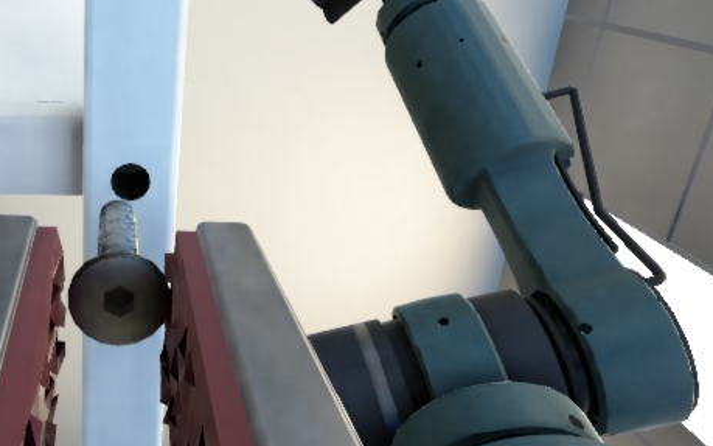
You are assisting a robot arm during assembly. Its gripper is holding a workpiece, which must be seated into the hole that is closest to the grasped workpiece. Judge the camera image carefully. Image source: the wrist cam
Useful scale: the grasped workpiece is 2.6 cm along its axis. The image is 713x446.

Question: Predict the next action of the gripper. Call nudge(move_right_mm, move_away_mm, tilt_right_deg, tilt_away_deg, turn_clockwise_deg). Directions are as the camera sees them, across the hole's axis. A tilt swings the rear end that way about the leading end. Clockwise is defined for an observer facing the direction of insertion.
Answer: nudge(1.9, 2.9, -1, 4, 0)
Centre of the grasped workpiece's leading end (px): (117, 215)
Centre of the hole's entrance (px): (130, 182)
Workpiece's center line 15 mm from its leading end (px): (118, 259)
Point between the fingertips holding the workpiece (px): (113, 298)
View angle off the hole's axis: 21 degrees
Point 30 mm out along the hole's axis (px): (132, 269)
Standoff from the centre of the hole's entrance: 20.0 mm
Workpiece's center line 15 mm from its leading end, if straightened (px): (116, 267)
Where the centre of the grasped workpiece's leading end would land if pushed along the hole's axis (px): (118, 165)
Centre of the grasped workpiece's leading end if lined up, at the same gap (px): (131, 234)
